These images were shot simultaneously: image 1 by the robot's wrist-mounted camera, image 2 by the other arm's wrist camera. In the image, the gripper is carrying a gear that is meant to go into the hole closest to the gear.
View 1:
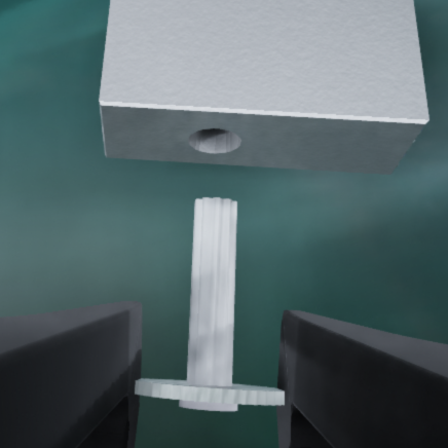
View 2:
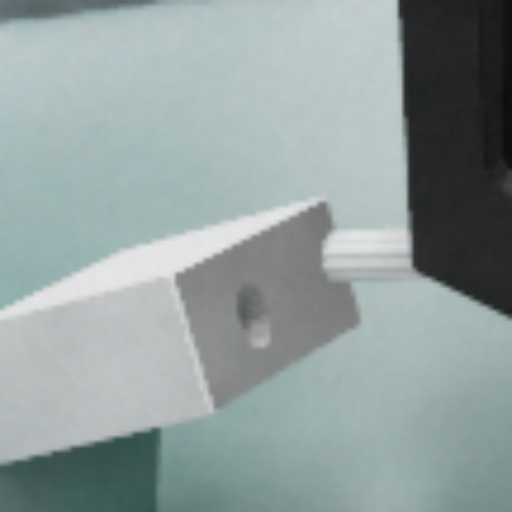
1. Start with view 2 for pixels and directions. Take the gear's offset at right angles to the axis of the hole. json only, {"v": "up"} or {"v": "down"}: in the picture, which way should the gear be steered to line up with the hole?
{"v": "down"}
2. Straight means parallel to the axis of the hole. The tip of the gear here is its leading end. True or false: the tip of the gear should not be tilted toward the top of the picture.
True
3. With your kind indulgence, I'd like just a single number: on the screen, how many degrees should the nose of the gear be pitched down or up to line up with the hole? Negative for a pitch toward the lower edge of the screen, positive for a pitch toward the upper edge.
-12°
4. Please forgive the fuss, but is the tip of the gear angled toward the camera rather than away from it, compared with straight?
Yes
